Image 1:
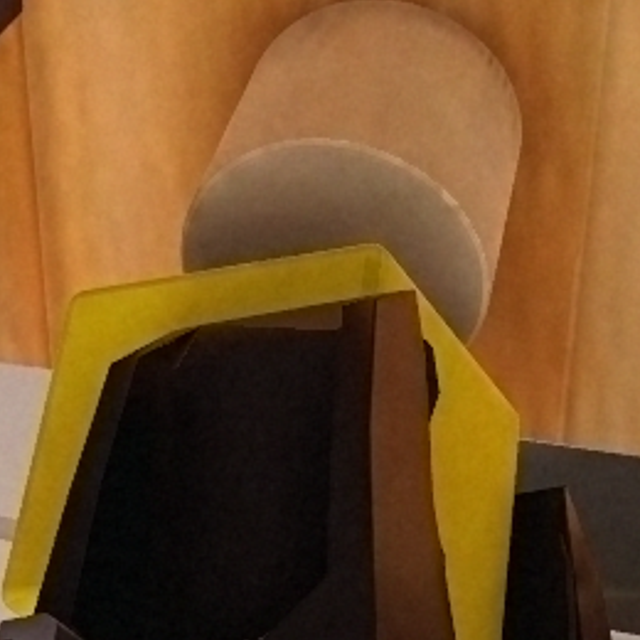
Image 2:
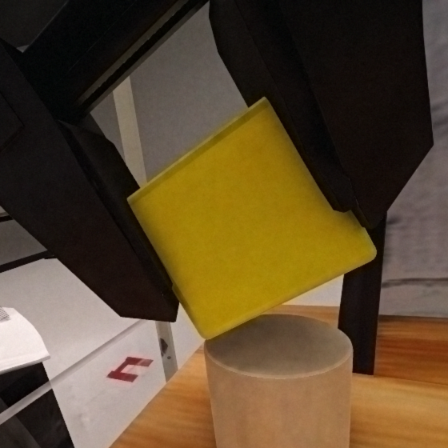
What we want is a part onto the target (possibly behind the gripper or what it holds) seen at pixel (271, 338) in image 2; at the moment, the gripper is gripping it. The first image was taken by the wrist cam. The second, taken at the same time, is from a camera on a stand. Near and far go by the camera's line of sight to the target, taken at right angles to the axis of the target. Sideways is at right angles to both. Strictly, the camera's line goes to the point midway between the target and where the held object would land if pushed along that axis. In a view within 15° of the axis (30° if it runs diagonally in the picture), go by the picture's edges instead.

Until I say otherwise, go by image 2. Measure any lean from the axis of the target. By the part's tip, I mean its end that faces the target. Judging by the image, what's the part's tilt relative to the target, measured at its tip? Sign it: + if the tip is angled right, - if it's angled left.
24°

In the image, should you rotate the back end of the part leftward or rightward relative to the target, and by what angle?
Rightward, 24°

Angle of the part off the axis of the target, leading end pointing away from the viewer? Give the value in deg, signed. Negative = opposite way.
-3

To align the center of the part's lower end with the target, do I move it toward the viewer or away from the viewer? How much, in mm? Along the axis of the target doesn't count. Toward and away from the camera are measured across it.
1 mm toward
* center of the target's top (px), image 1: (329, 277)
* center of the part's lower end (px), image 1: (298, 349)
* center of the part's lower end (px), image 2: (269, 286)
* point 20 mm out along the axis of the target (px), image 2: (266, 246)
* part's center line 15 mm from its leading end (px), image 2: (232, 223)
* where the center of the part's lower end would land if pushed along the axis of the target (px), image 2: (272, 337)
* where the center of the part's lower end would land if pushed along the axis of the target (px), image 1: (323, 275)
